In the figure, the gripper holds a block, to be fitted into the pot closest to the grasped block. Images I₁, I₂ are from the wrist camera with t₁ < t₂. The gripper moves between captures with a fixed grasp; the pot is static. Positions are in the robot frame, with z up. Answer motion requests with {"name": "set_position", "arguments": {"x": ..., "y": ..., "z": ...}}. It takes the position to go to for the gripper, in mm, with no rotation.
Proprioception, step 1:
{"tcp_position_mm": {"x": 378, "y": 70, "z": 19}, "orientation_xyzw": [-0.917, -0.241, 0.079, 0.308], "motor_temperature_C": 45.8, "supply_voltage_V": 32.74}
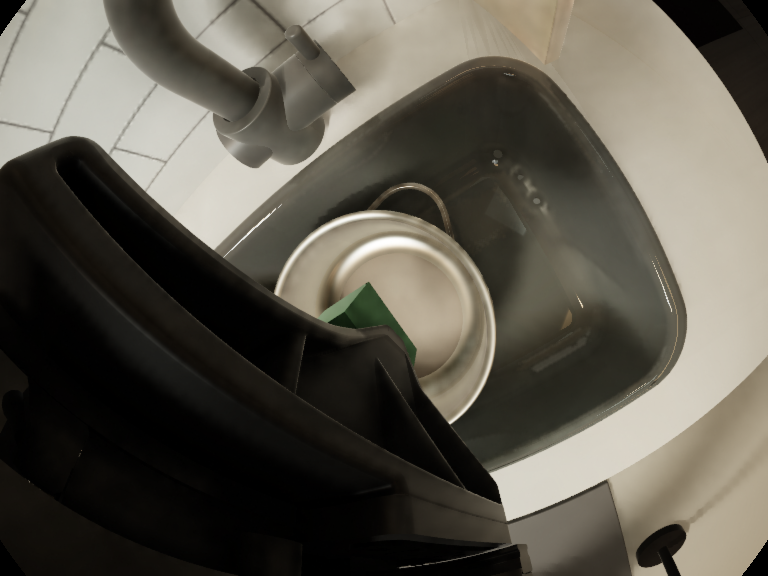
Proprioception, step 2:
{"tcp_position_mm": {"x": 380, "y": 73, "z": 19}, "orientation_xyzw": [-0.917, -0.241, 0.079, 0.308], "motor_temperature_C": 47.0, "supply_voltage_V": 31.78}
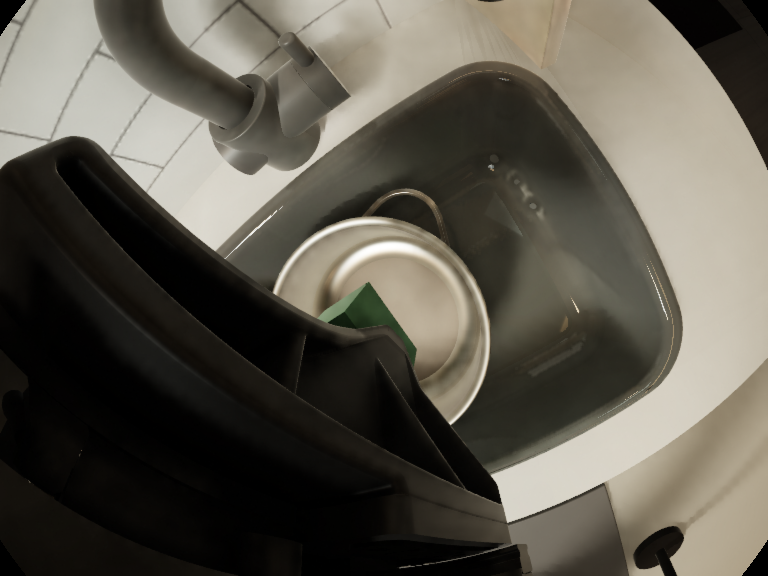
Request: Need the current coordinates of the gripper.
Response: {"x": 380, "y": 73, "z": 19}
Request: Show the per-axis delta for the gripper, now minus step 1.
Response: {"x": 2, "y": 3, "z": 0}
